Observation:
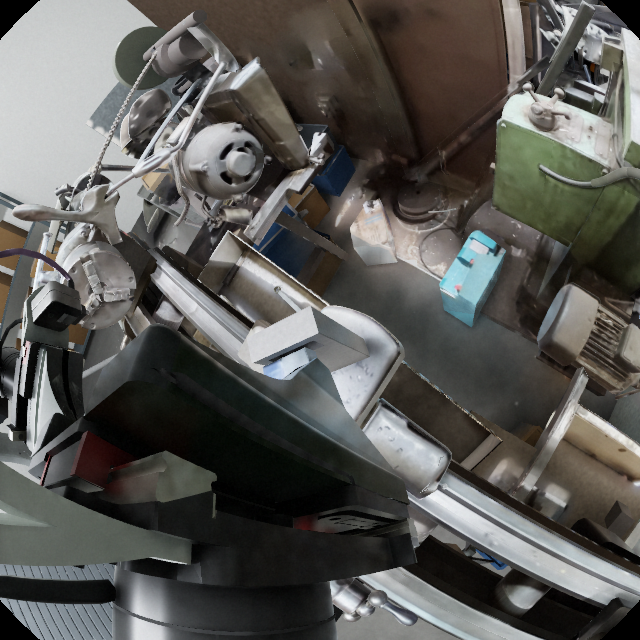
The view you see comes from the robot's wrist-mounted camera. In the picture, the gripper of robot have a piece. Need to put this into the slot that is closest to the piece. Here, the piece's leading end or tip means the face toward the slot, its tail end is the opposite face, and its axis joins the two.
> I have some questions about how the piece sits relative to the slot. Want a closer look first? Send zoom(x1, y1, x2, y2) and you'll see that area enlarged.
zoom(220, 290, 340, 410)
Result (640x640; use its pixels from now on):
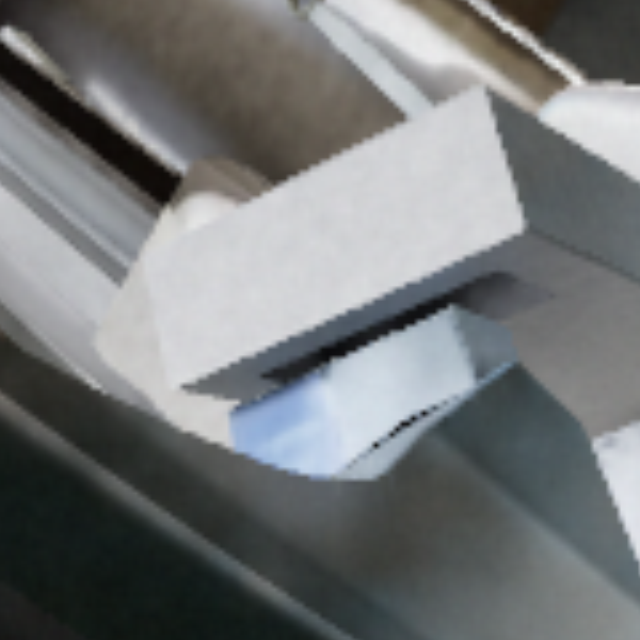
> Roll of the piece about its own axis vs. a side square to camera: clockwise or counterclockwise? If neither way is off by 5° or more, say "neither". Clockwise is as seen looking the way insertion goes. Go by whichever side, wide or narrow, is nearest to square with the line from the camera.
counterclockwise
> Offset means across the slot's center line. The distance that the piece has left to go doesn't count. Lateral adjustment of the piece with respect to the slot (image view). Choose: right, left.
Right
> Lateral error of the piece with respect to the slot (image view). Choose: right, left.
Left
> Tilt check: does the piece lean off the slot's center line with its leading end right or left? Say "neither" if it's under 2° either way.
neither
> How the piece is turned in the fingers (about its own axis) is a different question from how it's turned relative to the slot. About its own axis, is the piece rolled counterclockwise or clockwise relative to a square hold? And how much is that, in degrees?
0°
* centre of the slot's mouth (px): (408, 336)
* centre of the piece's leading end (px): (366, 369)
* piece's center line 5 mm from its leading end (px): (378, 413)
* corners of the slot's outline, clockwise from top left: (255, 377), (497, 269), (561, 294), (331, 394)
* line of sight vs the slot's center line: 72°
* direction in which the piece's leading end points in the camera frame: [-0.28, -0.86, 0.41]
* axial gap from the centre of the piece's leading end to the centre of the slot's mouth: 2.8 mm
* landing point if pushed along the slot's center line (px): (360, 345)
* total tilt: 2°
